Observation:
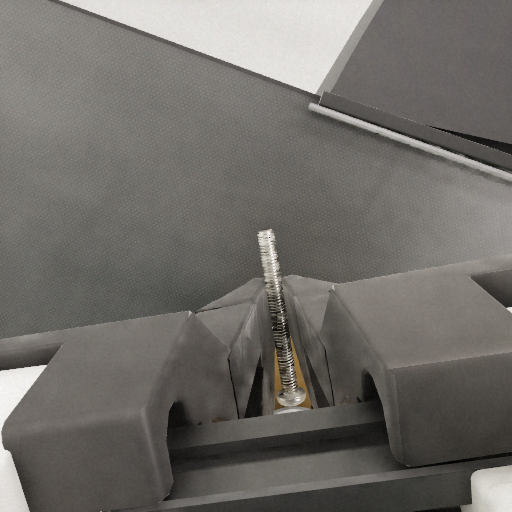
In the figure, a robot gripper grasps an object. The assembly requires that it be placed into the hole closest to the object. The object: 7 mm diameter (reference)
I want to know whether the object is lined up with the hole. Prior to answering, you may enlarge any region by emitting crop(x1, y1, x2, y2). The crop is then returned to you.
crop(210, 310, 410, 510)
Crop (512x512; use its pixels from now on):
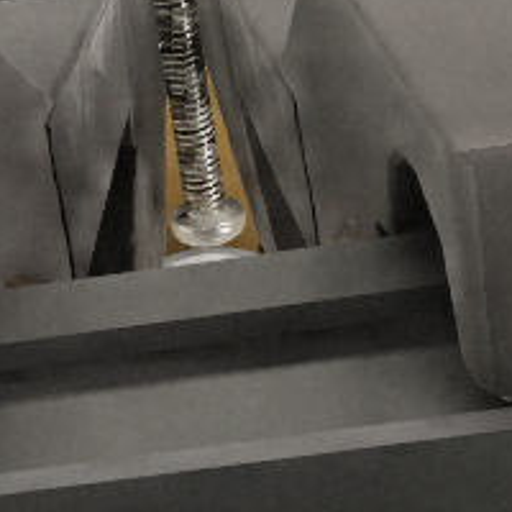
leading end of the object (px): (210, 237)
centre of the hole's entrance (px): (212, 287)
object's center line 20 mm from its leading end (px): (179, 35)
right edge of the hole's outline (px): (276, 283)
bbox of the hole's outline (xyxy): [148, 253, 276, 324]
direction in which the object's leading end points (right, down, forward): [0.16, 0.98, 0.15]
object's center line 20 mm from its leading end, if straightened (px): (195, 39)
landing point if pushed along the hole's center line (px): (212, 254)
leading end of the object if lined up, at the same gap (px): (211, 270)
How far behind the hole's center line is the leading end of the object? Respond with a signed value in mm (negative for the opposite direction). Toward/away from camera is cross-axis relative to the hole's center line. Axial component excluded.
5.6
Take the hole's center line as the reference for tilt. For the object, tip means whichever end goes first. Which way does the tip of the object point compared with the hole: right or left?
Right
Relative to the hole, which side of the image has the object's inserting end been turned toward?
Right
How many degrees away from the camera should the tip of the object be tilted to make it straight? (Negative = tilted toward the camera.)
4.7°
